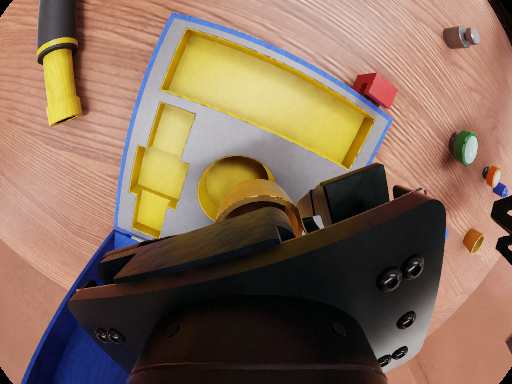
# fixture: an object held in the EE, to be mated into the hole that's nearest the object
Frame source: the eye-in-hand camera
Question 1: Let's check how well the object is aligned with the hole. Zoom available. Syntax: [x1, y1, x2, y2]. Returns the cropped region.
[190, 100, 360, 270]
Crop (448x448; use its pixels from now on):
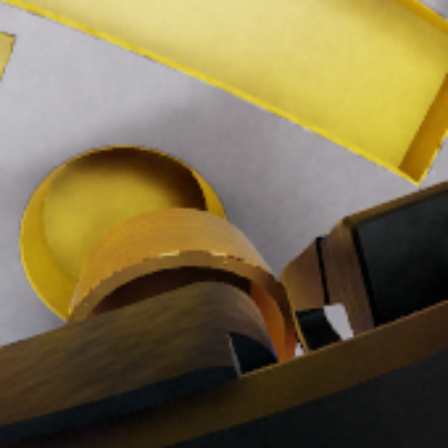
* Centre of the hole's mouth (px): (124, 249)
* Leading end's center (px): (170, 286)
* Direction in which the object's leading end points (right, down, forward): [-0.11, -0.54, 0.83]
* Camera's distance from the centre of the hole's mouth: 15.6 cm
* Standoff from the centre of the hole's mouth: 6 mm
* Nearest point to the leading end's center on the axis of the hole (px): (124, 259)
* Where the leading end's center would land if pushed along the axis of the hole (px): (169, 276)

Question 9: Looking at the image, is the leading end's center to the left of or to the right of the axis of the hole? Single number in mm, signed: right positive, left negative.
12

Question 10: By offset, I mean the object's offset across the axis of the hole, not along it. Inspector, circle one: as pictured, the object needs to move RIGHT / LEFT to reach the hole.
Left

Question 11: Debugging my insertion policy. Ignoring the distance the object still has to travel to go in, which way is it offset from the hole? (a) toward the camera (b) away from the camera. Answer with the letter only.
b

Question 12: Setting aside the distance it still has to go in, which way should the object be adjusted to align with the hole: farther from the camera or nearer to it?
Nearer

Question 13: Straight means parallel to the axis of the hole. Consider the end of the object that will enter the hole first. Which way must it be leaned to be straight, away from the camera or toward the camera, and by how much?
Away from the camera, 9°

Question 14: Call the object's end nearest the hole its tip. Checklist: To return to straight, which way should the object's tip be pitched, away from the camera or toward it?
The tip should be pitched 9° away from the camera.
